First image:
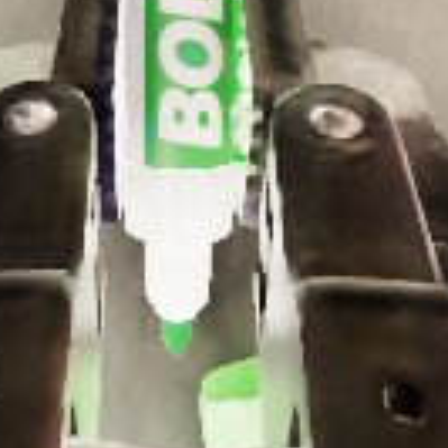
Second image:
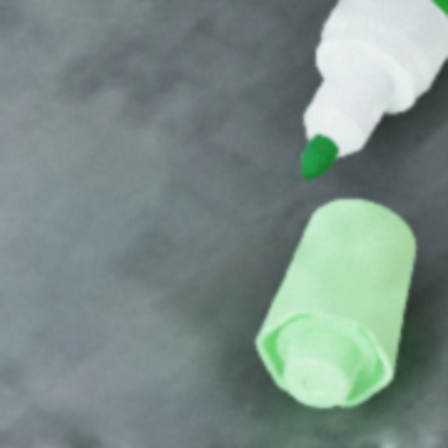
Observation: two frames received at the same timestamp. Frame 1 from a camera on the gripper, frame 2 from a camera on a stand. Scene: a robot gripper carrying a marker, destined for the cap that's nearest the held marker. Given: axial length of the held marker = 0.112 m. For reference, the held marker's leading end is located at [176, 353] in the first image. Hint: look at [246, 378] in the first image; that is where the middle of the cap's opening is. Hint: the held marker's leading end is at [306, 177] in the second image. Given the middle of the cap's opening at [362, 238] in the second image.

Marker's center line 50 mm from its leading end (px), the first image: [179, 16]
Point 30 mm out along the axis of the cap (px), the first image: [203, 182]
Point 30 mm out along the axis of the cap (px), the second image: [408, 89]
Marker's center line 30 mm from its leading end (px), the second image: [397, 20]
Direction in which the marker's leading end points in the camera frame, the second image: [-0.38, 0.74, -0.56]
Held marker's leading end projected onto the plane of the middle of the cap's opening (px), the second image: [295, 212]
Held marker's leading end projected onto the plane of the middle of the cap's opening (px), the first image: [186, 400]
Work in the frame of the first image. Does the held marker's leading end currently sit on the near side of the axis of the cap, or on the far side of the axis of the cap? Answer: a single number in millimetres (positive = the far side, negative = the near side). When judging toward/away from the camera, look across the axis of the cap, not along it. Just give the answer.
-3.1
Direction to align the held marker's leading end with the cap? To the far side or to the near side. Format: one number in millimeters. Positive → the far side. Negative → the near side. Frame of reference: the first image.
3.1
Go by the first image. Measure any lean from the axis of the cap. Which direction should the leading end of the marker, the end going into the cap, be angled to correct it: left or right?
right
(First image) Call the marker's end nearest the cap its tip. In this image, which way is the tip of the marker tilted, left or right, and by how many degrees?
Left, 12 degrees
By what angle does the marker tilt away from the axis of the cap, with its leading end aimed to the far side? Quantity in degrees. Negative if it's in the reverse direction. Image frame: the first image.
9
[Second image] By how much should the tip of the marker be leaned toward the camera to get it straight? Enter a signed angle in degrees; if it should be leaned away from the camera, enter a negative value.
11°
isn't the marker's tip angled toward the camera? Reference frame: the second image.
no
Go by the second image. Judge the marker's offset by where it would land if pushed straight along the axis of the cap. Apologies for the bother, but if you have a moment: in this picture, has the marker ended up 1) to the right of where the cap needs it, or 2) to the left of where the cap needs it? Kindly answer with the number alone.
2
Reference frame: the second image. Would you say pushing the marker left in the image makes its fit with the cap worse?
Yes
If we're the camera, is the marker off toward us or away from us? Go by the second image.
toward us
